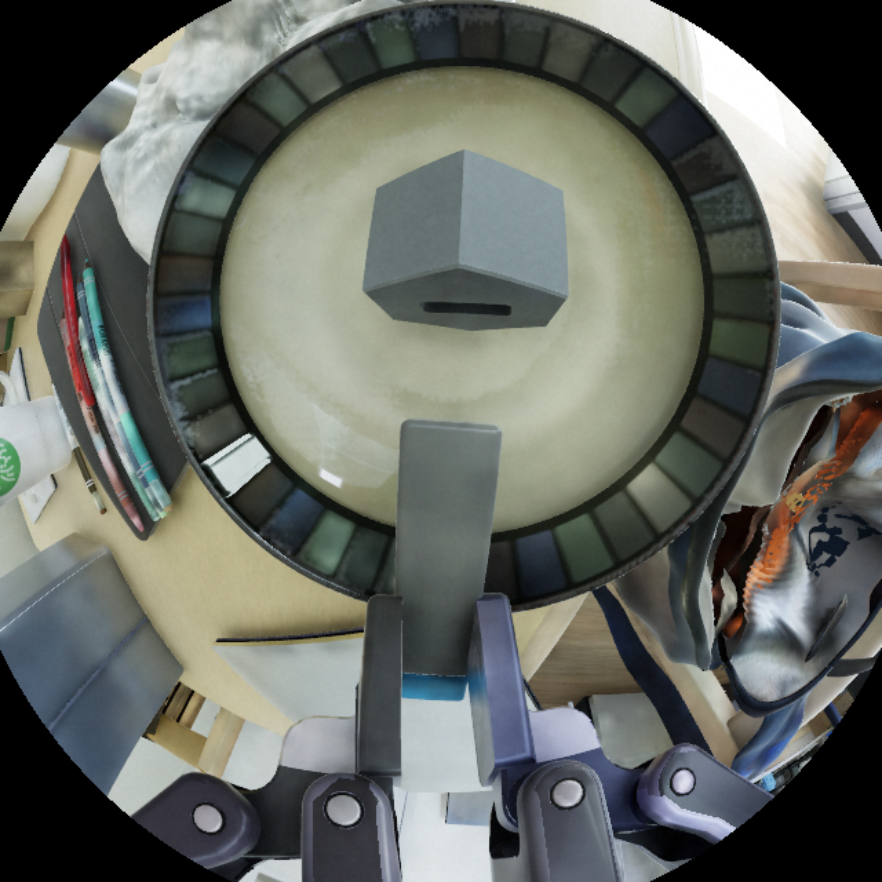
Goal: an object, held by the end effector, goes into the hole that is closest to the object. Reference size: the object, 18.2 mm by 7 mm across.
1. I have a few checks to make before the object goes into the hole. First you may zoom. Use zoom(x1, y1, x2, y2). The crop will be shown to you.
zoom(240, 240, 770, 770)
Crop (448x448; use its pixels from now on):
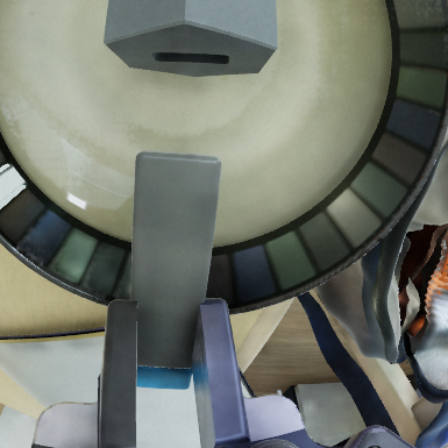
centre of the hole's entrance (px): (191, 58)
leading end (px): (179, 153)
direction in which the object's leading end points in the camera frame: [0.07, -0.98, -0.16]
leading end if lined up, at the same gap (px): (185, 152)
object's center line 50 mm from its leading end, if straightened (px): (166, 342)
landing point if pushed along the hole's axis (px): (185, 46)
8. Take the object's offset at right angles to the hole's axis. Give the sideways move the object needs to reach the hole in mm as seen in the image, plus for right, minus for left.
+2 mm
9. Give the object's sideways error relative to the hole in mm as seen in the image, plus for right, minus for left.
-2 mm
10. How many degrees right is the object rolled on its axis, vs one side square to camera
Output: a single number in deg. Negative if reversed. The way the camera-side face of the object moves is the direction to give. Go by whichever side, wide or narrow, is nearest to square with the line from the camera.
2
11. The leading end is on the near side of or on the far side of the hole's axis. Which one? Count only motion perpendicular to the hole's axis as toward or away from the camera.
near side
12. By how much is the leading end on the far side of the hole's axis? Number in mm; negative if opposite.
-8
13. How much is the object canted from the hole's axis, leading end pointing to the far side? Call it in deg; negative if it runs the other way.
-3
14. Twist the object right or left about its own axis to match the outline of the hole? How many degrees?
left, 7°
